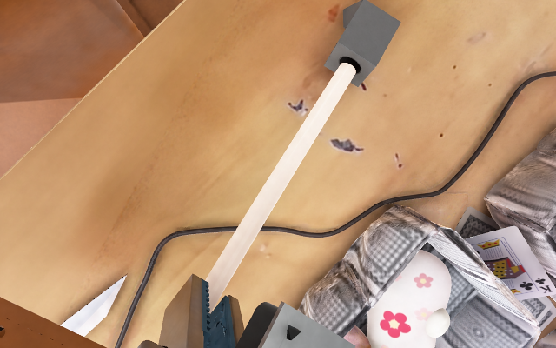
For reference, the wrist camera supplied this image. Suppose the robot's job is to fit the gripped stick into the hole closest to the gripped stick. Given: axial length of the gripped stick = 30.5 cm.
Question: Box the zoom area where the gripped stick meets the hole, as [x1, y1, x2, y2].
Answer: [320, 10, 420, 110]
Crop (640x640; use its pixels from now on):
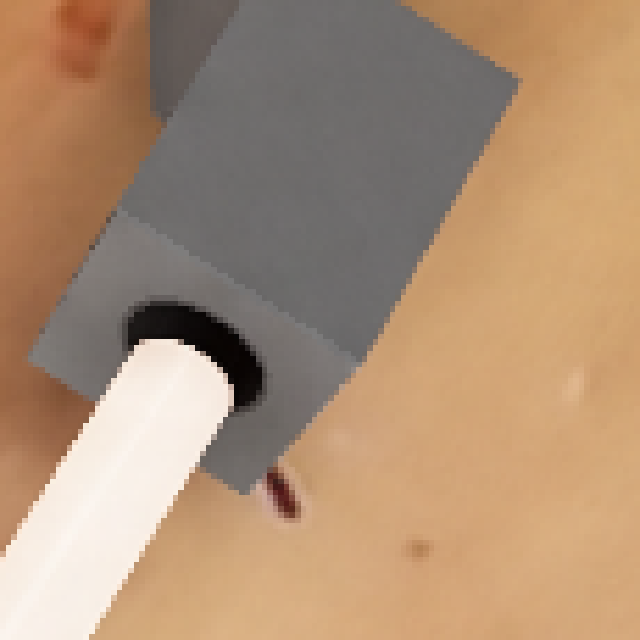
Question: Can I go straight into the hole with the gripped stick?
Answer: Yes. It's lined up and straight, so slide it straight in.
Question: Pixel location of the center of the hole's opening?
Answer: (193, 357)
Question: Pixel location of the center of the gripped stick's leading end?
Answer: (180, 379)
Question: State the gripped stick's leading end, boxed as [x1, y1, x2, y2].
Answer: [129, 338, 232, 419]
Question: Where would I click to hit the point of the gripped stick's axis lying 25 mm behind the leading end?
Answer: (63, 582)
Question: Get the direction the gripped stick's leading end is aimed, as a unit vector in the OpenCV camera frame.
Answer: [0.49, -0.83, 0.28]
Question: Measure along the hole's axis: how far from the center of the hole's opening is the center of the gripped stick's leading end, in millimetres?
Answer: 2.7 mm
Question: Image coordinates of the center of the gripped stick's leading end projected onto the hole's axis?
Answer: (181, 378)
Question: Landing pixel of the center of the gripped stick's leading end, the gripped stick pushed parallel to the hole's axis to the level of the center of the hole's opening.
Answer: (193, 358)
